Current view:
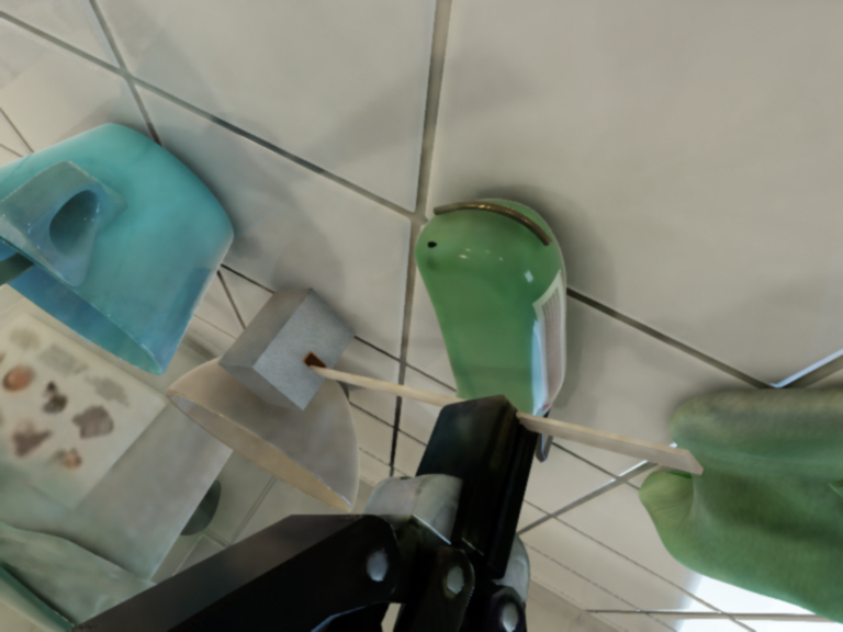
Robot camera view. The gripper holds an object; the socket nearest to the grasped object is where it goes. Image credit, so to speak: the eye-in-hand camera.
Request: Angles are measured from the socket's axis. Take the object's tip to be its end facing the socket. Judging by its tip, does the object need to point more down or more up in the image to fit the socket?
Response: down
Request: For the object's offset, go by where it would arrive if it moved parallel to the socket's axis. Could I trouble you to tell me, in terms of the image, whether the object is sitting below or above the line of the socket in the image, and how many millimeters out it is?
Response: Below, 2.9 mm
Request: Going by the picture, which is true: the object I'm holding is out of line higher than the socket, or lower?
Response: lower
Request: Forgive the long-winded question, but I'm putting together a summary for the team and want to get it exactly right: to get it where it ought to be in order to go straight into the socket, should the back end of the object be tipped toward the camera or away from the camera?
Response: Away
